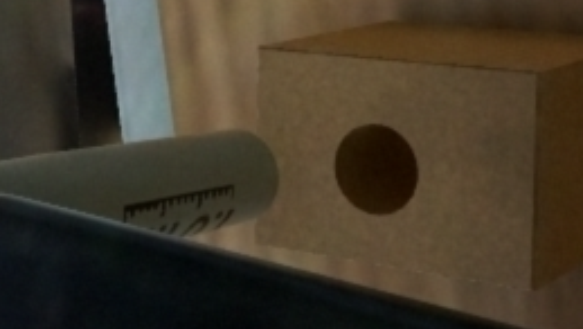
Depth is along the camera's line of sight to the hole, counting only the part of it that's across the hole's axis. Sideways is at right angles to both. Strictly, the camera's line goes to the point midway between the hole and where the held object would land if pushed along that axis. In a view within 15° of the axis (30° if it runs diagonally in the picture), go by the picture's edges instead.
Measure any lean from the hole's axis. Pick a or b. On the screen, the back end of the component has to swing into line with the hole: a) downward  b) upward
a
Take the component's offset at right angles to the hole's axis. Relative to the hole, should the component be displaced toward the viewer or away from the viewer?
Toward the viewer
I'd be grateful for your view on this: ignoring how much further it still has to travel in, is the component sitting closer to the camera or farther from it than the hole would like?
farther
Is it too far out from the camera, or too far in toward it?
Too far out from the camera, 2.1 mm.
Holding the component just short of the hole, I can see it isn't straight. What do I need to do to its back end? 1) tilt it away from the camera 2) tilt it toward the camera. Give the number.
1
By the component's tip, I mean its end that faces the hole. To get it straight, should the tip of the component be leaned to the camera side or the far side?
Lean it 5° to the camera side.
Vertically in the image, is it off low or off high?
High
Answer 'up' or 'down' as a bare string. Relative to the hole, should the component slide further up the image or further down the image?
down
